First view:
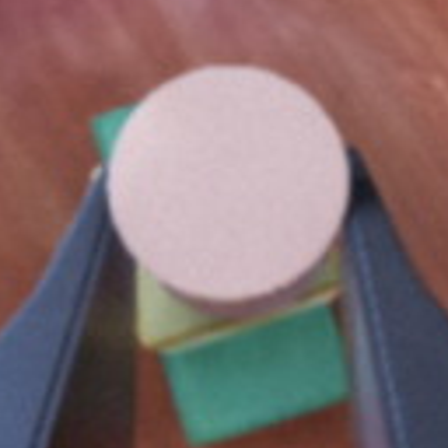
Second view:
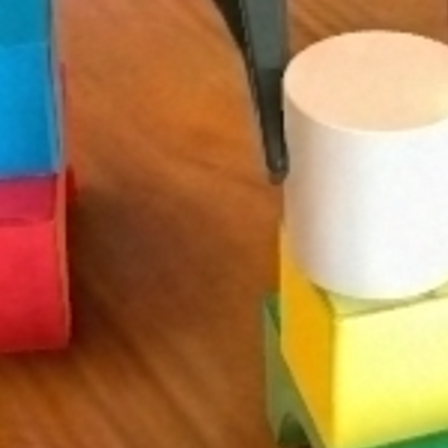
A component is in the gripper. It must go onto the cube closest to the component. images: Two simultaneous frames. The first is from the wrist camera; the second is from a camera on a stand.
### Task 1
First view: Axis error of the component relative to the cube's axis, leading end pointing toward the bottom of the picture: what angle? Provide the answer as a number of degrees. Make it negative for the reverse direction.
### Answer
1
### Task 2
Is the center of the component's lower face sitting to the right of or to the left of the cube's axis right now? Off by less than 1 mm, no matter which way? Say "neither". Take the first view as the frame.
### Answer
Right
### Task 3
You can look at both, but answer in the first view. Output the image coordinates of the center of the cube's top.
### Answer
(214, 227)
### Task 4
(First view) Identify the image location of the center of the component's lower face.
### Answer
(236, 222)
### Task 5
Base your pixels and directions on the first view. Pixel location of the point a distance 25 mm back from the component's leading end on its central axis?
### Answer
(229, 187)
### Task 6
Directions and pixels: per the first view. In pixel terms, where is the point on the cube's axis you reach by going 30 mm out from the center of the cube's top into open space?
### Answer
(201, 191)
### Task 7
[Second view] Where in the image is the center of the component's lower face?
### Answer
(377, 243)
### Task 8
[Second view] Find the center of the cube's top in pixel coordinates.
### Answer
(398, 246)
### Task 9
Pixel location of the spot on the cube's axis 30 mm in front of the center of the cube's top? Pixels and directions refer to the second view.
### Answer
(403, 80)
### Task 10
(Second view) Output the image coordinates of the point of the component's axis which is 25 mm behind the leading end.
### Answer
(380, 107)
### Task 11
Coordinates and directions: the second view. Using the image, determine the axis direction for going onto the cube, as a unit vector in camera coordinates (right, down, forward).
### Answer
[-0.03, 0.83, 0.55]
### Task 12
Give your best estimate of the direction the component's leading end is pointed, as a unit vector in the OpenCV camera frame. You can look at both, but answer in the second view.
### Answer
[-0.03, 0.82, 0.57]
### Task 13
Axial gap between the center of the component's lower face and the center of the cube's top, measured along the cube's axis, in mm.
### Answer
1.1 mm
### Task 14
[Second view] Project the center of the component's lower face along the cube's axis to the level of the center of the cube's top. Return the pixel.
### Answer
(377, 248)
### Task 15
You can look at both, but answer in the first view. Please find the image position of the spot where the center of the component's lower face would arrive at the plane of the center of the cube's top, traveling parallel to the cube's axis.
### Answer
(236, 223)
